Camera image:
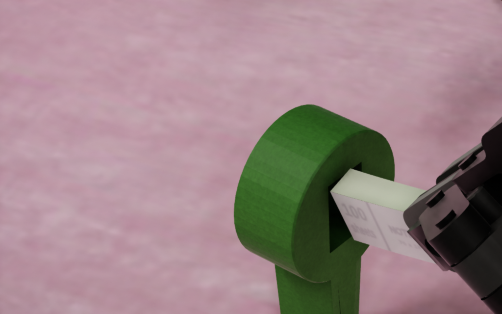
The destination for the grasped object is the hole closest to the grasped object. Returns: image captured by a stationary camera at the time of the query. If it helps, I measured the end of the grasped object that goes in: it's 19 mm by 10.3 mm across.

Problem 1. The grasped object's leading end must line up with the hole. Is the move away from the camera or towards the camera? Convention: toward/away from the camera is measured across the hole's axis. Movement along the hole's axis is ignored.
away
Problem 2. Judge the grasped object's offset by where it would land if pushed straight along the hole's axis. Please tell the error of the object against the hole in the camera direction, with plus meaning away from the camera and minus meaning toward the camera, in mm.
-6.3 mm
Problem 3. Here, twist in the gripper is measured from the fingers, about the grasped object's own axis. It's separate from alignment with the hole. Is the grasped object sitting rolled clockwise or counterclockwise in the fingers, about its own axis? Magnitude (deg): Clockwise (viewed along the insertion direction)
5 degrees counterclockwise
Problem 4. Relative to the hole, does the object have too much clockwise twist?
No.
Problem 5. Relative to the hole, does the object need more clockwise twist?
Yes.
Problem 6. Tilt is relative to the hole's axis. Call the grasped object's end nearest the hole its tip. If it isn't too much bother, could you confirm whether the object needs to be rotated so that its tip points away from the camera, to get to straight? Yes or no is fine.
No
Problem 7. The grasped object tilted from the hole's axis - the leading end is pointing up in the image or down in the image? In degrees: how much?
8 degrees down
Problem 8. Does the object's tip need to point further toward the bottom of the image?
No
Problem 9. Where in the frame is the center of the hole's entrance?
(345, 207)
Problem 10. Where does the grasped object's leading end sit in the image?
(352, 204)
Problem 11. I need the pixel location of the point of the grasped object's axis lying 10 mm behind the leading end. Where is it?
(378, 211)
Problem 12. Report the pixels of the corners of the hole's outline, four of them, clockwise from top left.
(328, 186), (361, 161), (362, 227), (329, 253)
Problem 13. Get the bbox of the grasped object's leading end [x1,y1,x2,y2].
[329, 168, 373, 240]
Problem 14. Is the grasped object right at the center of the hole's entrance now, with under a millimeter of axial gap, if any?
no
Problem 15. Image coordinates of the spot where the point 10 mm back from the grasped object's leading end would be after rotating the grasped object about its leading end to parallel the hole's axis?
(380, 217)
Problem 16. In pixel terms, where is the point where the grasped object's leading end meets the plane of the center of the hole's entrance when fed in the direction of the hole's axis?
(337, 197)
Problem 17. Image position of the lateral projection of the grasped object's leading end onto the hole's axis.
(359, 214)
